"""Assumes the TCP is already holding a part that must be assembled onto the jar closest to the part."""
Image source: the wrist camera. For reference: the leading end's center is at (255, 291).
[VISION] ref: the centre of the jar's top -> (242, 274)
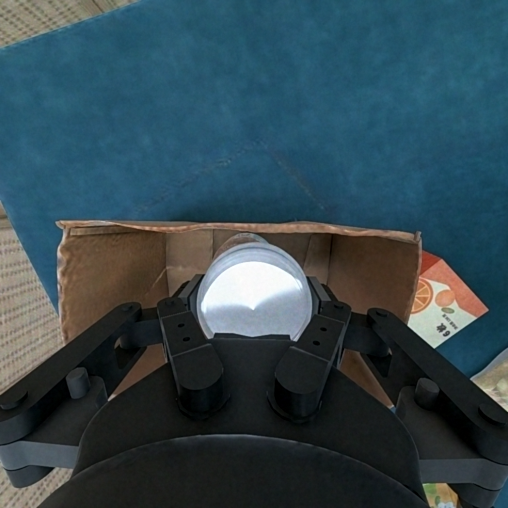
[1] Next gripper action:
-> Swing the part's tail end 7 degrees to the far side, pivoting on its leading end. Shift the part 13 mm left and 8 mm to the far side. Then slide it straight on.
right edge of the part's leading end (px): (304, 300)
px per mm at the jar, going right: 1.0
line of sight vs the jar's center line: 18 degrees
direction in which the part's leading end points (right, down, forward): [0.03, -0.09, 0.99]

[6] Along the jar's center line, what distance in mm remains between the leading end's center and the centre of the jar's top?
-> Hard to tell at this size: about 52 to 74 mm. A closer look would settle it.
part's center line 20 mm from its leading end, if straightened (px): (254, 303)
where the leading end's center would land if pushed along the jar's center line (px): (257, 269)
